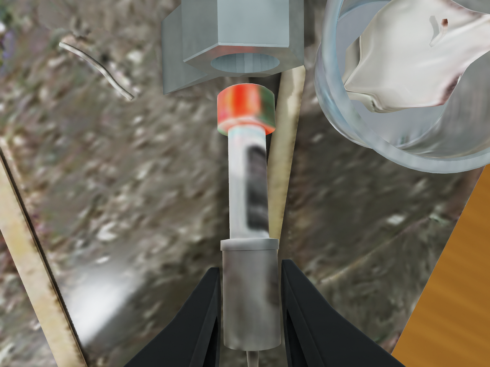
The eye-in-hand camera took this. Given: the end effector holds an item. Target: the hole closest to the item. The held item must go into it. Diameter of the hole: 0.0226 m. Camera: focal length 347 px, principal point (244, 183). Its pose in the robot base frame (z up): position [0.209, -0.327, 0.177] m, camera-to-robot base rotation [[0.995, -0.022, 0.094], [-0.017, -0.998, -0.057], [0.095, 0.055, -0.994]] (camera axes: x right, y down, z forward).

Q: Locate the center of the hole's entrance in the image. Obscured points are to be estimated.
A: (245, 63)
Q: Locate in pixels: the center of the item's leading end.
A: (245, 94)
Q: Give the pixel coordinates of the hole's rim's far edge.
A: (245, 72)
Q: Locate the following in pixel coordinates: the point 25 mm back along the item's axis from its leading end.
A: (247, 164)
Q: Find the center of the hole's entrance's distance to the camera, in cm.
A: 12.1 cm
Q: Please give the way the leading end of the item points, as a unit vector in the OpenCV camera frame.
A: [-0.03, -0.98, 0.18]
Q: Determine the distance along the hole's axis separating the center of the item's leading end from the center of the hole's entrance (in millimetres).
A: 8.8 mm
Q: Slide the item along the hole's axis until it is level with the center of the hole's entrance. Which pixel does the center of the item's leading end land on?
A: (245, 69)
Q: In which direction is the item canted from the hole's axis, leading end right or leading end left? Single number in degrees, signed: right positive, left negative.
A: -1
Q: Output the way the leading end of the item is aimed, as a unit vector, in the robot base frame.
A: [0.01, 0.97, -0.23]
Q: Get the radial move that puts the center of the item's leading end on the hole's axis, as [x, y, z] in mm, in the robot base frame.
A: [-0.7, 0.0, 6.2]
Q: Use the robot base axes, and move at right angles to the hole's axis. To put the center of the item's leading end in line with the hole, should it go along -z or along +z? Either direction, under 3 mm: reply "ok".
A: +z
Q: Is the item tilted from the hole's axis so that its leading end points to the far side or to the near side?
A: Far side
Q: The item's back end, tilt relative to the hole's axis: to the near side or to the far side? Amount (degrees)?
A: Near side, 14°
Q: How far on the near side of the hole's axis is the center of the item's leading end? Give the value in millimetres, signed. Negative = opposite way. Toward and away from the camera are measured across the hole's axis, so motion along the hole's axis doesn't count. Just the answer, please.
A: -6.2
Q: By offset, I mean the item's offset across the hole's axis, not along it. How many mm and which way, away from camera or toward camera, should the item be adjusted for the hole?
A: 6.2 mm toward the camera.
